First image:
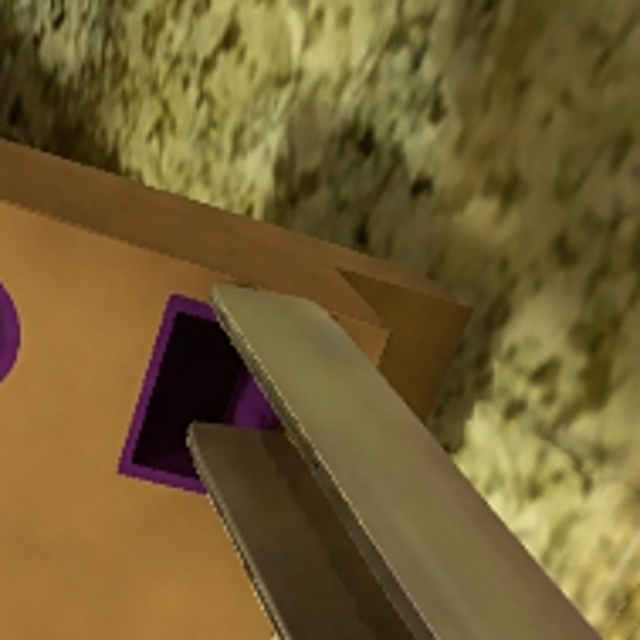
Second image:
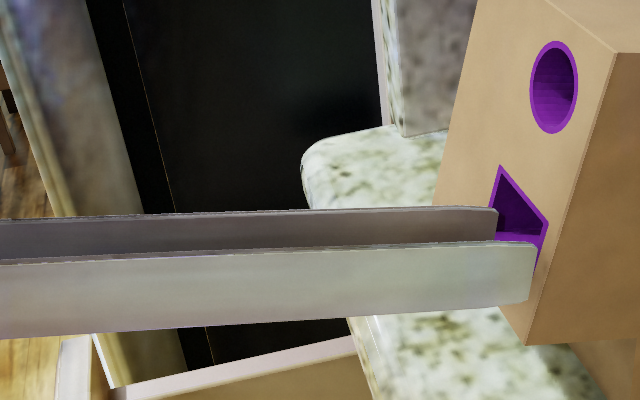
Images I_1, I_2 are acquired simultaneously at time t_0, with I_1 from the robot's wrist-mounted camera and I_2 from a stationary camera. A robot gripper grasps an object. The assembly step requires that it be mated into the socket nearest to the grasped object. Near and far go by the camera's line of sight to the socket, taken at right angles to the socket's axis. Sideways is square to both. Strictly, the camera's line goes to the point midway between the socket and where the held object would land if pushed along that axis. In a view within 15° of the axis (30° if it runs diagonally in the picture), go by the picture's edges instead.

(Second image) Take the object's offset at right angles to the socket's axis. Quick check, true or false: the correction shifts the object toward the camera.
False
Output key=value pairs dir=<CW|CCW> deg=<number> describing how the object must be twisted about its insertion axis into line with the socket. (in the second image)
dir=CW deg=8
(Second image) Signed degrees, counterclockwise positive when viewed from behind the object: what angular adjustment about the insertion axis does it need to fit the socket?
-8
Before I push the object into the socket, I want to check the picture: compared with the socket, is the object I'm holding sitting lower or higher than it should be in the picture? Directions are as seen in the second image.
lower
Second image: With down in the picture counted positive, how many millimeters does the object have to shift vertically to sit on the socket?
-7 mm
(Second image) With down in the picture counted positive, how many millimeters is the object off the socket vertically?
7 mm
